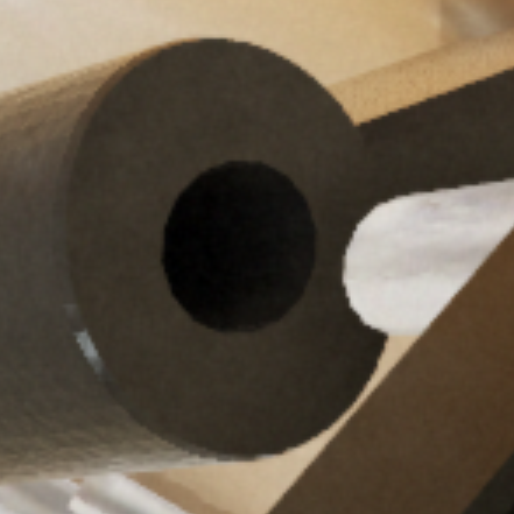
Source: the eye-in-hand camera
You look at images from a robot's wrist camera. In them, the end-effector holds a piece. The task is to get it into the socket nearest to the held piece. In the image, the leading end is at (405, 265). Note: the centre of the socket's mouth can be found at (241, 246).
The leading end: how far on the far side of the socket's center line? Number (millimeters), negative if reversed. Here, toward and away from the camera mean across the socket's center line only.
-2.9
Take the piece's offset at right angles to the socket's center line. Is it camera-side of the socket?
Yes.
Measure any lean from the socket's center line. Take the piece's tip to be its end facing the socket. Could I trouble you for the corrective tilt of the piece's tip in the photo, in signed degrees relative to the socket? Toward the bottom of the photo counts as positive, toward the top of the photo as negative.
+3°
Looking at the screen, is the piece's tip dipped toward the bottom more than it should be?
No
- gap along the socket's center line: 12.8 mm
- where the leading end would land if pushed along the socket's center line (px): (195, 301)
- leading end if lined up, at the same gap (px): (451, 206)
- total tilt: 5 degrees
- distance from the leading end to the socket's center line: 3.5 mm
